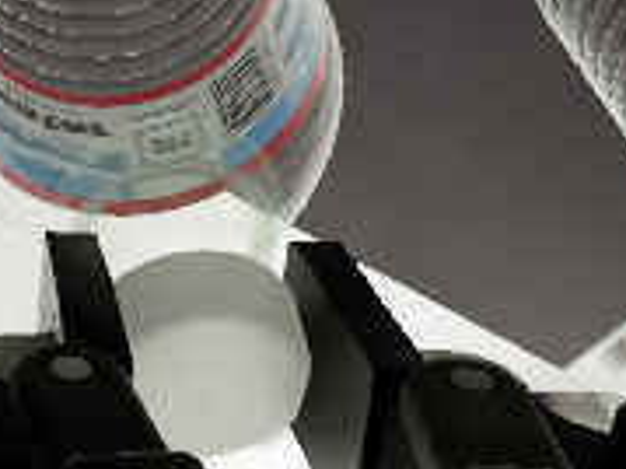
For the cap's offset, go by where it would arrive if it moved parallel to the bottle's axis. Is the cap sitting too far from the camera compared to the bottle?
Yes

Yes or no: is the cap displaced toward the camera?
No
